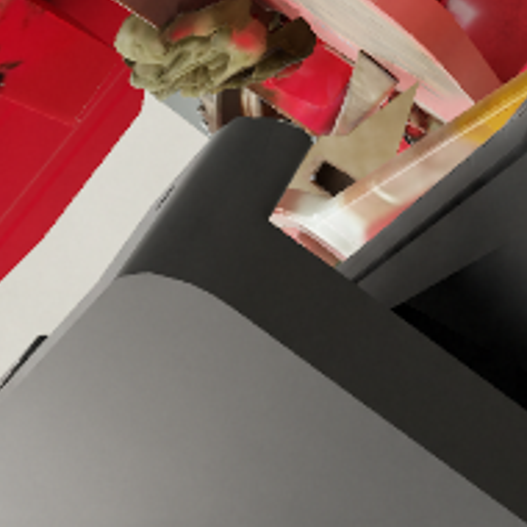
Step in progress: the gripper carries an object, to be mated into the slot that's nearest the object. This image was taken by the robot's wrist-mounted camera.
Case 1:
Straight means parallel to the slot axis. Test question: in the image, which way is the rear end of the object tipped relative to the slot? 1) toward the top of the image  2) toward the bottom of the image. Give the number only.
1

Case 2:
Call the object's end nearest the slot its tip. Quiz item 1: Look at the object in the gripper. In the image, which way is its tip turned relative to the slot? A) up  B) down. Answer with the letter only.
B

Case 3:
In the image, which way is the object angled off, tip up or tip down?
Tip down

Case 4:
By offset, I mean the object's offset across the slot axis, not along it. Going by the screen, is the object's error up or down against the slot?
The error is down on the screen.

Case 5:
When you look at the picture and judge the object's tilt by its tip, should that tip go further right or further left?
The tip should go further right.

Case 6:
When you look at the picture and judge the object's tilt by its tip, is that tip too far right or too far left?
The tip is too far left.
